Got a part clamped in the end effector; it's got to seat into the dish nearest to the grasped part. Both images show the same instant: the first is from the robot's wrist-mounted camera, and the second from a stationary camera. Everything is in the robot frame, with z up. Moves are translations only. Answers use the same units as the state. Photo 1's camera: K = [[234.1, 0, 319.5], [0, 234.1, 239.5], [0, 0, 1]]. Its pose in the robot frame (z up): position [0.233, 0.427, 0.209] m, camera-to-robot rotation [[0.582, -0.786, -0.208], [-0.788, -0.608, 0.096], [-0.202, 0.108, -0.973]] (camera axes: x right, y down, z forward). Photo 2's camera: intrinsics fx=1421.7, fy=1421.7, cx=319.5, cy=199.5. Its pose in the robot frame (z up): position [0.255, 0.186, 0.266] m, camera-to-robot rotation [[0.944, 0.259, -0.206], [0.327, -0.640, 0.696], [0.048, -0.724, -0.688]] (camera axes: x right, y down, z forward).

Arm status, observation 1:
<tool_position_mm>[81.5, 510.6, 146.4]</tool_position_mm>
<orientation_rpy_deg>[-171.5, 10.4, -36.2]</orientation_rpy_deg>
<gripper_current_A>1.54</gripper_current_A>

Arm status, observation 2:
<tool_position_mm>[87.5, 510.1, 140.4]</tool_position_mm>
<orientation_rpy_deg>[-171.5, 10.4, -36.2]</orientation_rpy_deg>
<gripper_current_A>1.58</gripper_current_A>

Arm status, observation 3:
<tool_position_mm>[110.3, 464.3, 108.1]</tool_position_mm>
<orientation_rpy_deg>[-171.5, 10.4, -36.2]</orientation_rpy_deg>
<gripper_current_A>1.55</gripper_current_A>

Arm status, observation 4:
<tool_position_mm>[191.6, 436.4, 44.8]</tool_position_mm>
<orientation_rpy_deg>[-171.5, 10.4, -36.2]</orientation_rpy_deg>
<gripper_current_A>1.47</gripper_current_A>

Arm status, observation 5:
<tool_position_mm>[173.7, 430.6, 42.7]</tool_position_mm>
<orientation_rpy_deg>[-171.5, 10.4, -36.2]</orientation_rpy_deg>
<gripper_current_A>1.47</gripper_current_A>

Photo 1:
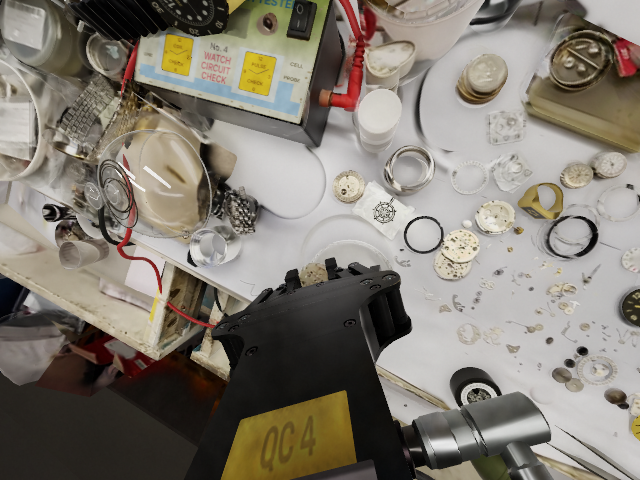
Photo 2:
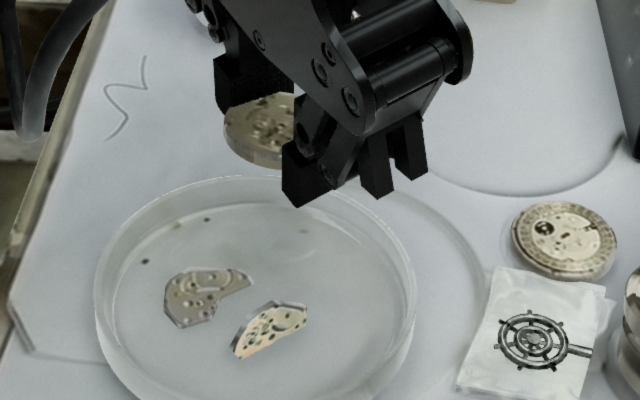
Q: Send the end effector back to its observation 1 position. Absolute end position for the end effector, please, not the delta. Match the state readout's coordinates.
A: [81.5, 510.6, 146.4]
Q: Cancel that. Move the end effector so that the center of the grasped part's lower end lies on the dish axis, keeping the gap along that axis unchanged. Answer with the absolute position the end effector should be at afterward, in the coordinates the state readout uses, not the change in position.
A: [178.0, 405.7, 42.7]
